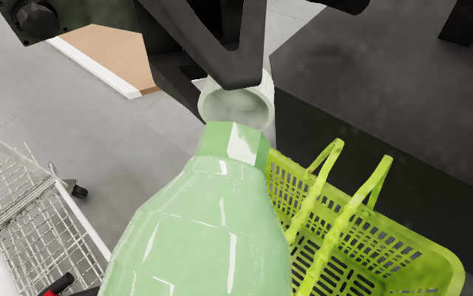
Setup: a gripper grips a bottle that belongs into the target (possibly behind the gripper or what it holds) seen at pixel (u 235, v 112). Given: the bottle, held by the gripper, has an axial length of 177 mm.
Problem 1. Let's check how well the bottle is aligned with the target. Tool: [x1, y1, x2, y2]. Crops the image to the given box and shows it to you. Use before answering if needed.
[90, 6, 380, 296]
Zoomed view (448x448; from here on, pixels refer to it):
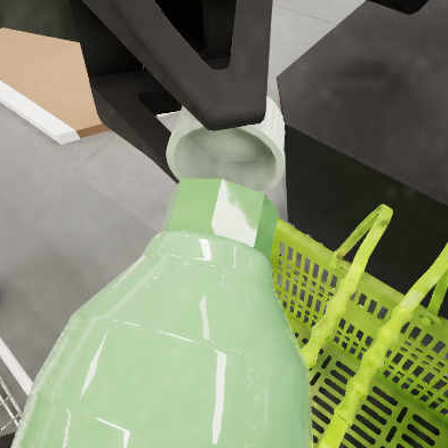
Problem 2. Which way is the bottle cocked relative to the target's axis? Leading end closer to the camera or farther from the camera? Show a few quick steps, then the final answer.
If it were straight, the bottle would be seen about 54° from end-on
It's seen about 70° from end-on
Its rear end leans 70 - 54 = 16° farther from the camera, so its leading end points closer to the camera
So: closer
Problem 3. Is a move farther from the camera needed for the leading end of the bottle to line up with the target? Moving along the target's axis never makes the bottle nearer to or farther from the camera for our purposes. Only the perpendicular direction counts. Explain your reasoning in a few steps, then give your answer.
Leading end at (224,201), target at (224,164)
Gap along the axis ≈ 14.4 mm
Pushed straight in, it lands at (232,157)
Its miss has a component of 7.4 px closer to the camera
Scale that way ≈ 2.48 px/mm
Offset = 7.4 / 2.48 = 3.0 mm
So: yes
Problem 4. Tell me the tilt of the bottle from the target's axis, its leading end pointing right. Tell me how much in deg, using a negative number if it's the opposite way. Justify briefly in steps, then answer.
Leading end at (224,201)
50 mm back along its center line: (173,418)
If it were straight, that would be at (188,423)
The difference has a component of 16.0 px left
At about 5.12 px/mm, that's 16.0 / 5.12 = 3.1 mm
Its rear end leans asin(3.1 / 50) = 4° that way, so its leading end points right
So: +4
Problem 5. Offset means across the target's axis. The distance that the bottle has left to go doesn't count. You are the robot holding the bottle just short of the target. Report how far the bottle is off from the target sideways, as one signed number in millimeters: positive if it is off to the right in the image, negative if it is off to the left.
+1.7 mm
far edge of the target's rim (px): (219,195)
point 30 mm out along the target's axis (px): (207,261)
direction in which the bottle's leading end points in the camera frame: [0.22, -0.93, 0.30]
